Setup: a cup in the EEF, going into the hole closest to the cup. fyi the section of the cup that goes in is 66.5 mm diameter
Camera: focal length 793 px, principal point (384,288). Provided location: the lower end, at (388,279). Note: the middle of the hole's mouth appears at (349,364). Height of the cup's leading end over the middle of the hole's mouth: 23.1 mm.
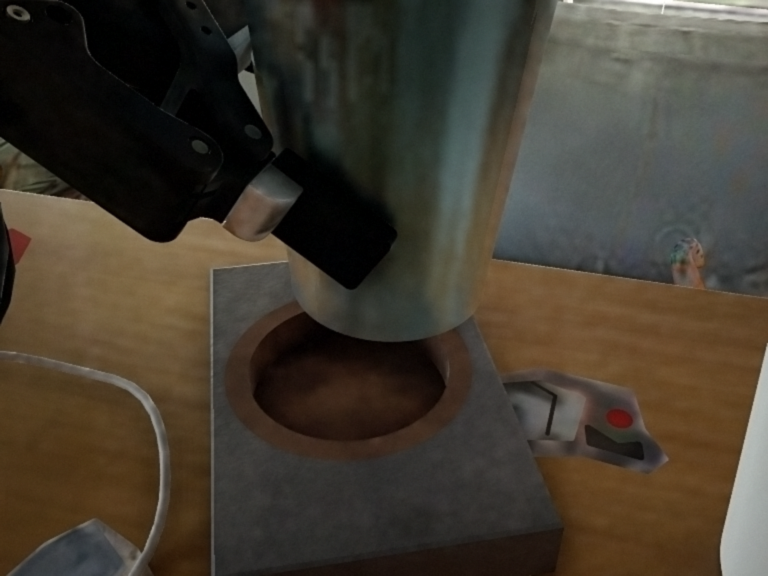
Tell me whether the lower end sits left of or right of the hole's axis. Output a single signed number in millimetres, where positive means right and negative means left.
+14

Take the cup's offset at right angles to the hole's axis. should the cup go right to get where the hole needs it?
no

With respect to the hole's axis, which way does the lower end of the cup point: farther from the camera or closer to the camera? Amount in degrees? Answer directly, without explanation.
0 degrees

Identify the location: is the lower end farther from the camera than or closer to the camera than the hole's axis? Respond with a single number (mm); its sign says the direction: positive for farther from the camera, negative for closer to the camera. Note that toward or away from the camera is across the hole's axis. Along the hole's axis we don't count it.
+16

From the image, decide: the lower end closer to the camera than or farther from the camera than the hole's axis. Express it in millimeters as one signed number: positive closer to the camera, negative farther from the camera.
-16

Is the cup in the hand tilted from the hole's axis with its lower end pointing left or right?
left
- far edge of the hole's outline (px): (350,302)
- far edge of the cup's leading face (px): (385,227)
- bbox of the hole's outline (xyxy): [247, 303, 449, 440]
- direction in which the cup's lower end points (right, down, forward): [-0.03, 0.80, 0.60]
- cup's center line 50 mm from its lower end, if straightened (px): (388,143)
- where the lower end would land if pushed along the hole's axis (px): (389,332)
